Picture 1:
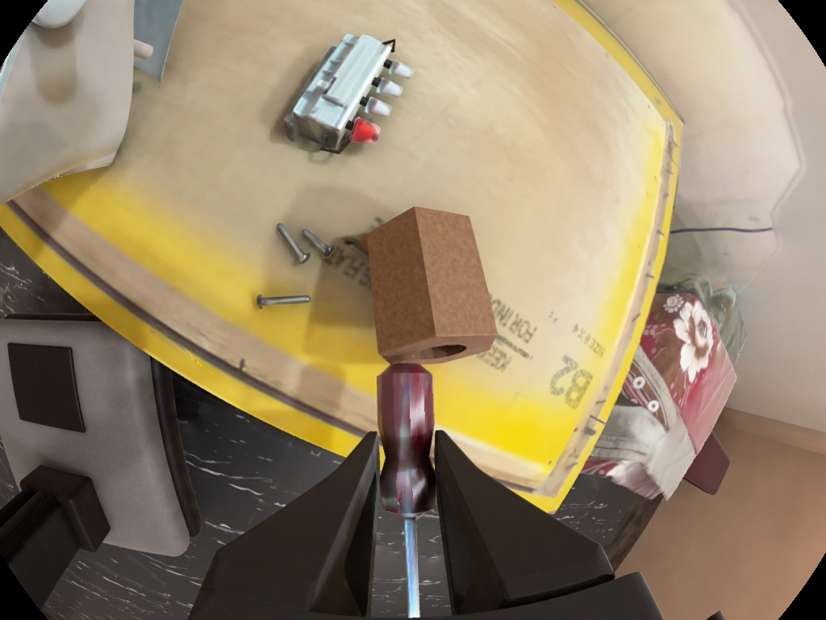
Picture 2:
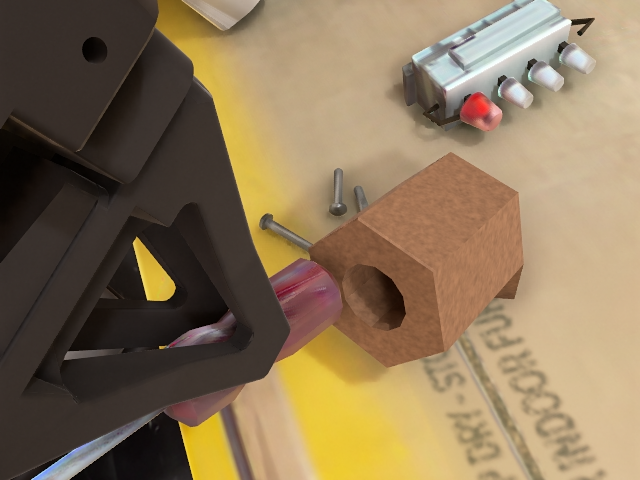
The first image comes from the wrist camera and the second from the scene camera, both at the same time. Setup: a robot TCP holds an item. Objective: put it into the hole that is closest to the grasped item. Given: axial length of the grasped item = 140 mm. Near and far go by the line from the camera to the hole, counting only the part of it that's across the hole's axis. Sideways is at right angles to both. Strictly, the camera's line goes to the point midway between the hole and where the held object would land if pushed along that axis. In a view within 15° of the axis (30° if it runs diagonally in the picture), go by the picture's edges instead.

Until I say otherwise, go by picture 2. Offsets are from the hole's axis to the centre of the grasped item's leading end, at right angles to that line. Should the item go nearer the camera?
Yes
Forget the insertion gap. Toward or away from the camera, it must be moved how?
Toward the camera
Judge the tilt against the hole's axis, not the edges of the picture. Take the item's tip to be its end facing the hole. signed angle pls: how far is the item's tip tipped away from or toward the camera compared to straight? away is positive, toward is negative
-6°
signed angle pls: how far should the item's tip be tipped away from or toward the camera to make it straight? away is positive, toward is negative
+6°
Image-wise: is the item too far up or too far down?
Too far up
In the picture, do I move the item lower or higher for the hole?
Move it lower in the picture.
